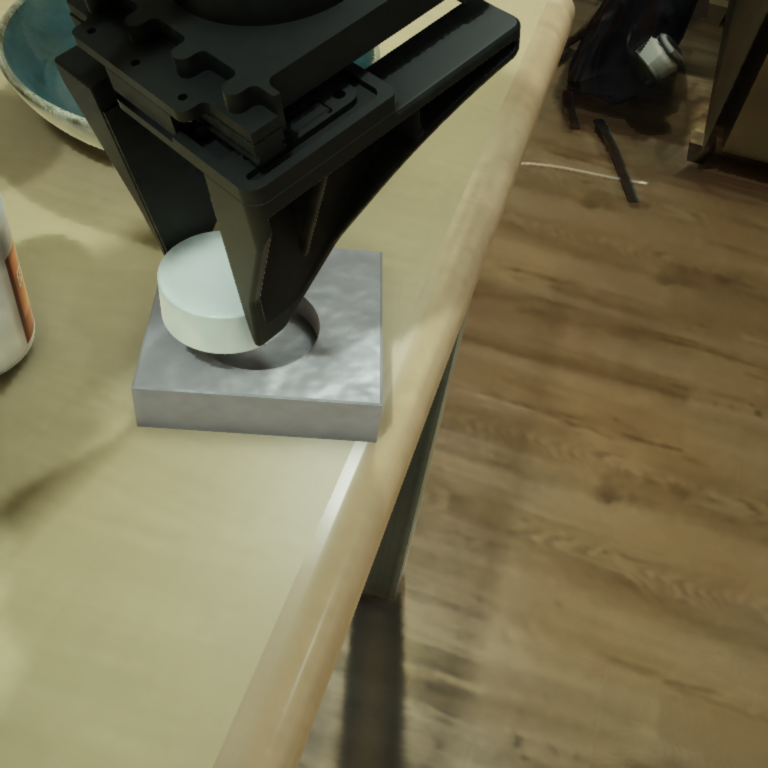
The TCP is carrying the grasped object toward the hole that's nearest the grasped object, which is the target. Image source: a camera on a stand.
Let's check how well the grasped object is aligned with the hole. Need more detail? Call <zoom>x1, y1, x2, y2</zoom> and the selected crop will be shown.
<zoom>0, 130, 360, 490</zoom>
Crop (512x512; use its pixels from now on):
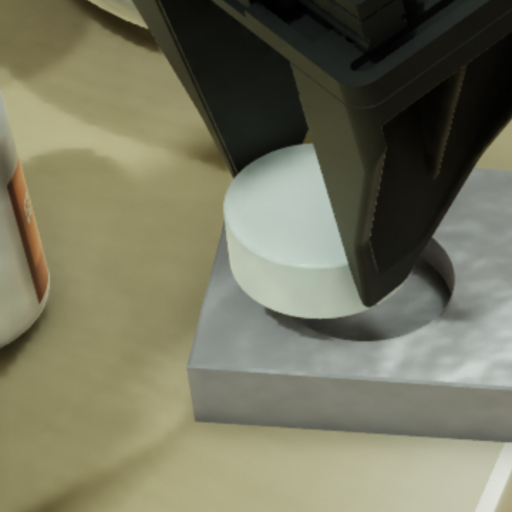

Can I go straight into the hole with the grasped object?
No. Move the grasped object 10.3 mm right and 8.4 mm away from the camera. Then push it straight in.
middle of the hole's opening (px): [364, 275]
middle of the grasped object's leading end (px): [322, 253]
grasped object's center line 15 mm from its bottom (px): [319, 207]
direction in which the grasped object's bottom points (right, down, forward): [-0.09, 0.66, 0.74]
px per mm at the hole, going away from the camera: 2.7
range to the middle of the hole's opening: 32.6 cm

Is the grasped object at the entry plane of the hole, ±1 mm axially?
no
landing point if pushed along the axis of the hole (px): [324, 298]
